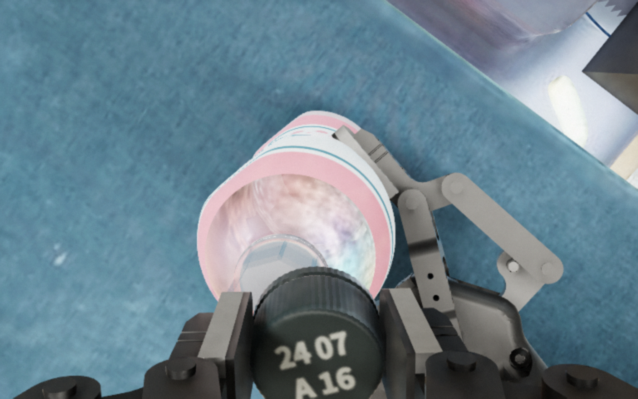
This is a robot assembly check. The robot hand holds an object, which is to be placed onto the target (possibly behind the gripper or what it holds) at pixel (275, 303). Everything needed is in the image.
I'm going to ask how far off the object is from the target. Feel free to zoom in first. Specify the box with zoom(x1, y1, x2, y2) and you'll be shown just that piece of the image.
zoom(180, 109, 470, 399)
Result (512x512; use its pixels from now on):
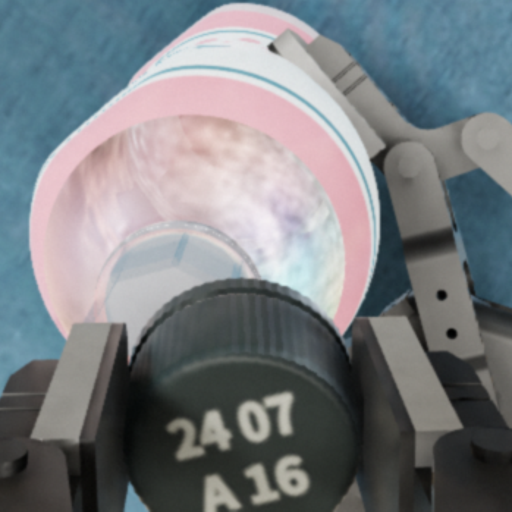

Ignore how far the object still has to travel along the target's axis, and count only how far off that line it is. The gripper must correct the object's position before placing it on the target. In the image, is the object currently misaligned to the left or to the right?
To the right

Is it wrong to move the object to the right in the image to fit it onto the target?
Yes

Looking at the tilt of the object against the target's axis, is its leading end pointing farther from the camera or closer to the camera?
closer

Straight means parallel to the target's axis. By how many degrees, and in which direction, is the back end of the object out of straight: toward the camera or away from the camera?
7°, away from the camera

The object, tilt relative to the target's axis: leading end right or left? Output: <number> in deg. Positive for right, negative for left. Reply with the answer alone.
-6

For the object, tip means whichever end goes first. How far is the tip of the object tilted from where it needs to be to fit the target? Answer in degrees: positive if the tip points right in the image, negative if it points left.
-6°
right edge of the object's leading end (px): (347, 395)
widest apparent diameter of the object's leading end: 223 px
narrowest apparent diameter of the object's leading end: 193 px

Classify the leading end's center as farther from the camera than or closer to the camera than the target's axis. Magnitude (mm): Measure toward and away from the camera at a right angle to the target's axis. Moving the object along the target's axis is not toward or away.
0.5 mm farther
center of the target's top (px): (167, 343)
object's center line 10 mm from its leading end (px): (241, 417)
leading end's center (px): (239, 376)
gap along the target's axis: 4.6 mm
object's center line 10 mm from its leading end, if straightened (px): (235, 407)
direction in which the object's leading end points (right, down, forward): [-0.03, -0.35, 0.94]
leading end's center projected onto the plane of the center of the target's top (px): (241, 364)
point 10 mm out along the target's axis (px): (158, 370)
